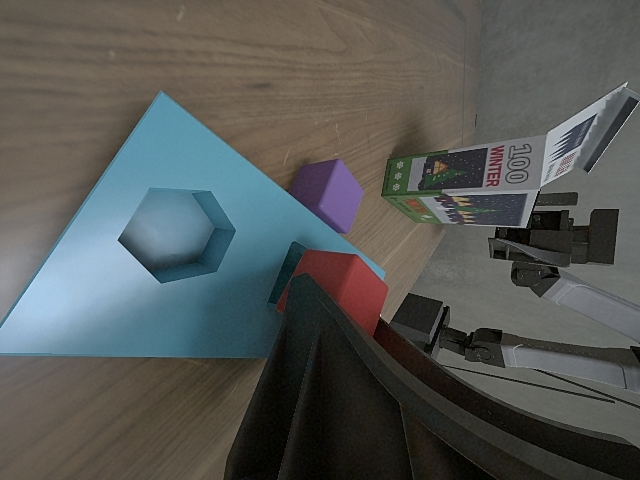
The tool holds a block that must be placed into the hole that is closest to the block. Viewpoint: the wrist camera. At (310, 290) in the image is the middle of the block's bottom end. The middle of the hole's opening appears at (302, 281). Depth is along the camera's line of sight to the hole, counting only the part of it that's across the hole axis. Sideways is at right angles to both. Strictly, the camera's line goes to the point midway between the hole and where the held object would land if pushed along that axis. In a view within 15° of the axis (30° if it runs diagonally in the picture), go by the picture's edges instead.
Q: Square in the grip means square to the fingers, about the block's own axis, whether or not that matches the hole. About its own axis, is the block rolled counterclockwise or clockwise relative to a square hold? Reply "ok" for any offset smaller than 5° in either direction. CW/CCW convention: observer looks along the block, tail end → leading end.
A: Clockwise
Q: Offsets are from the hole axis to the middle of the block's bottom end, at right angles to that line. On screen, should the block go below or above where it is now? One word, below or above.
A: above
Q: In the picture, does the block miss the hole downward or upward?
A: It misses downward in the picture.
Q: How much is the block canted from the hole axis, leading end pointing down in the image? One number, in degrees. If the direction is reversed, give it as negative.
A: 1
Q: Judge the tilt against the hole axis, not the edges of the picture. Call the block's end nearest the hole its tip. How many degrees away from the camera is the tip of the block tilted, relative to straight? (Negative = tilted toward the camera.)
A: 5°
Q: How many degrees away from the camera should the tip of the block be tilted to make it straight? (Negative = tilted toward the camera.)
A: -5°
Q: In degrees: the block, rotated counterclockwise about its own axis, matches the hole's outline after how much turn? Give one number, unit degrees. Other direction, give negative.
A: 9
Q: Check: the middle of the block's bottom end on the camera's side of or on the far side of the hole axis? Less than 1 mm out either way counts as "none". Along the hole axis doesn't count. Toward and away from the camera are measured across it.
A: Far side
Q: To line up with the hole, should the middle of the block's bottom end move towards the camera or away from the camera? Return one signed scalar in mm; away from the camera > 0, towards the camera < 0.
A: -6
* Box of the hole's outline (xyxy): [265, 239, 330, 318]
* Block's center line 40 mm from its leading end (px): (361, 306)
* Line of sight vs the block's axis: 44°
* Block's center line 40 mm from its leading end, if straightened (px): (364, 309)
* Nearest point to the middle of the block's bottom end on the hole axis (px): (307, 283)
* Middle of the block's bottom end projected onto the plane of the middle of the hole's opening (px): (306, 288)
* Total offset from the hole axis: 6 mm
